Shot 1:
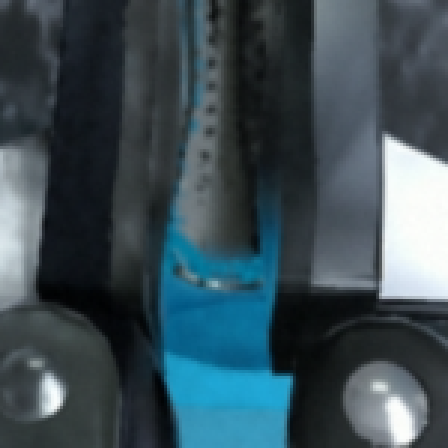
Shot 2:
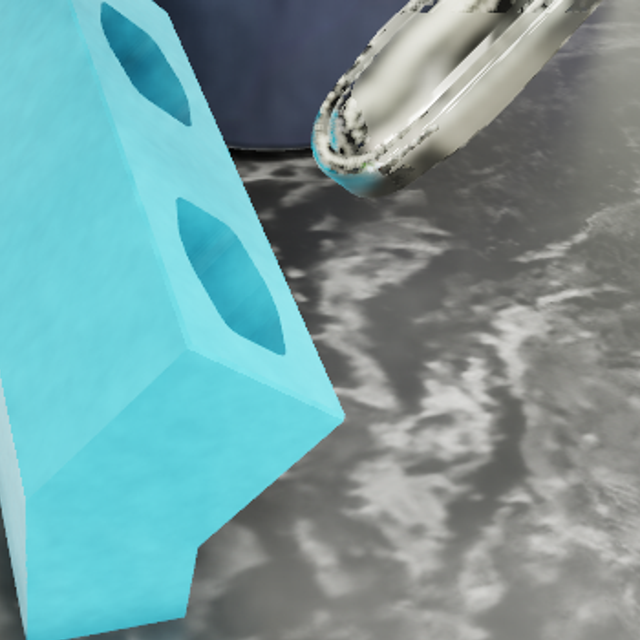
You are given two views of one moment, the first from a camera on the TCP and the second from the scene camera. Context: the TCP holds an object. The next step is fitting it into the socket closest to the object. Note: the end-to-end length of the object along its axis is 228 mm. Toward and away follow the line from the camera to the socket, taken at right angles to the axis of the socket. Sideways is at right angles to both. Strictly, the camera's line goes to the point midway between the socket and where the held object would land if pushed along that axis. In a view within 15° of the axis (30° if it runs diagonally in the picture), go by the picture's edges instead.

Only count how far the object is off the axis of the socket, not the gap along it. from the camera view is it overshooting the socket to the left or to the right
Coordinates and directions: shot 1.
to the left
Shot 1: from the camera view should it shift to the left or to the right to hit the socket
to the right
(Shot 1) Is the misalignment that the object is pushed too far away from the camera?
Yes
